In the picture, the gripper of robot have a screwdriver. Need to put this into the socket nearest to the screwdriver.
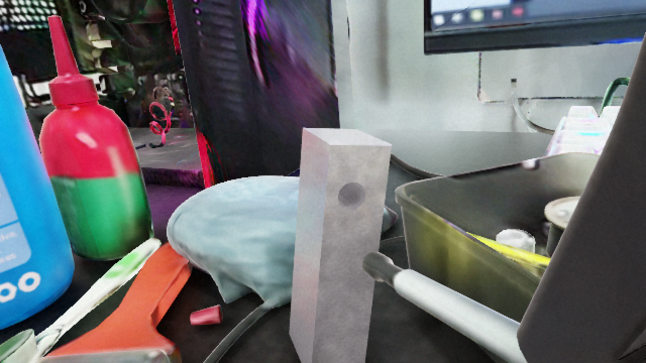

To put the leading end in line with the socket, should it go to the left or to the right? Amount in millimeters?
4.8 mm right
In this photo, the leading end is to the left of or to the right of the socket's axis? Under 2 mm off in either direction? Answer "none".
left
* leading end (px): (372, 263)
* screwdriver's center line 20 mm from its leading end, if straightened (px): (415, 308)
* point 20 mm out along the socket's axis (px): (382, 221)
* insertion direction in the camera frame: [-0.32, -0.28, 0.91]
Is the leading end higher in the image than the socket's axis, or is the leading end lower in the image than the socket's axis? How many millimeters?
8.1 mm lower
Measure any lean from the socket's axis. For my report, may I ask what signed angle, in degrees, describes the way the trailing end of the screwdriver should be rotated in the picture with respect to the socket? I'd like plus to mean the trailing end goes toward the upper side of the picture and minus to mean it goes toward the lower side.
-10°
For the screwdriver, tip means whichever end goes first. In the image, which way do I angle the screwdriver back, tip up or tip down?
Tip up
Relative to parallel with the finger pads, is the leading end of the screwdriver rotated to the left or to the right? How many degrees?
0 degrees
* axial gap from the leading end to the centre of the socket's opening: 25.0 mm
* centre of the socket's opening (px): (351, 196)
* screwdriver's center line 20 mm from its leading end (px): (423, 291)
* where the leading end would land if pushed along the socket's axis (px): (336, 224)
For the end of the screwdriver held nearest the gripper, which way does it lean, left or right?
right
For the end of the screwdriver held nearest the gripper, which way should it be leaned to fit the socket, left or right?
left
